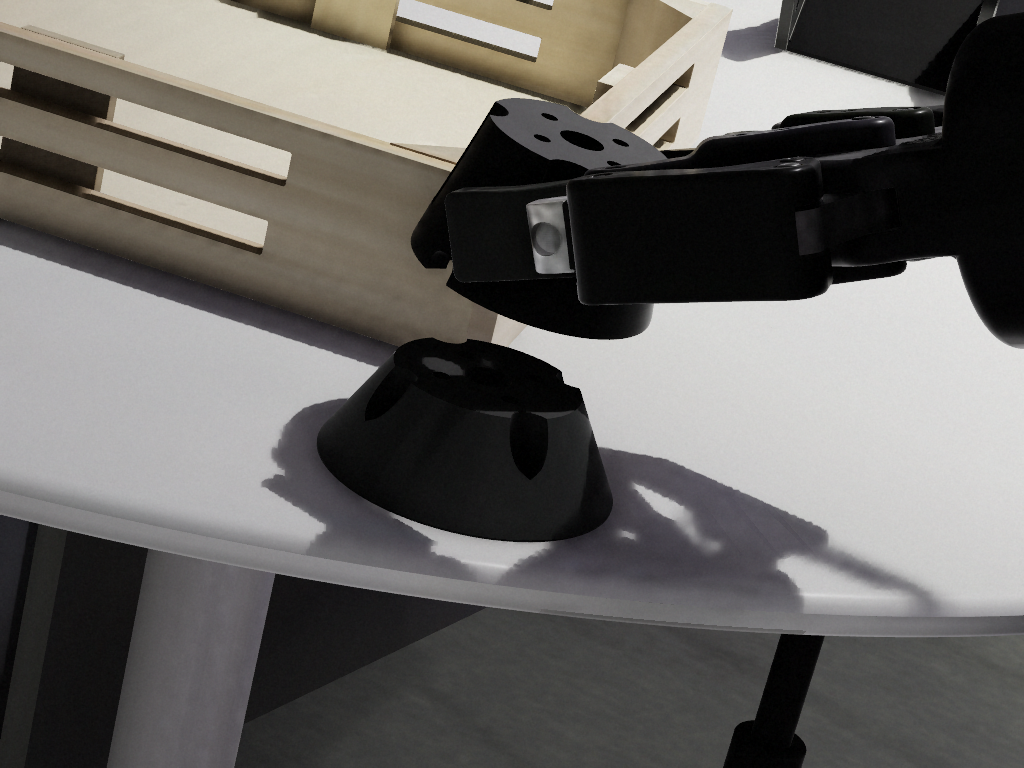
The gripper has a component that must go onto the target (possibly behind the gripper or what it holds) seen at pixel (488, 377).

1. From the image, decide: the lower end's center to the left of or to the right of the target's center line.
Right
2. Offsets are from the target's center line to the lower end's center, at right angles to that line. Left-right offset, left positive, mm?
-4.4 mm
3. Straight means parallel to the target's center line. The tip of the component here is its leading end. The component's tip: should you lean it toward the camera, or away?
toward
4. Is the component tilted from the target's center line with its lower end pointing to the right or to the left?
Left
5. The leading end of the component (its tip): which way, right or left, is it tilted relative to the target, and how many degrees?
Left, 6°
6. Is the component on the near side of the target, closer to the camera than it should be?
No
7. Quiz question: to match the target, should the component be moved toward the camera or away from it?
Toward it
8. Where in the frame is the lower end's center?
[531, 277]
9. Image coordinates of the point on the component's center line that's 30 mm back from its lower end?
[571, 168]
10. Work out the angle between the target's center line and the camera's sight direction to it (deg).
69°
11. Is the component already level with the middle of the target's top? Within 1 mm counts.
No
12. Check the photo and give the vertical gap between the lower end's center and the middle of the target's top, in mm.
20.8 mm
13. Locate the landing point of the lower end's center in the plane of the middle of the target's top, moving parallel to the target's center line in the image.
[512, 354]
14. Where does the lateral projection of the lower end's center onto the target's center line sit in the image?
[507, 298]
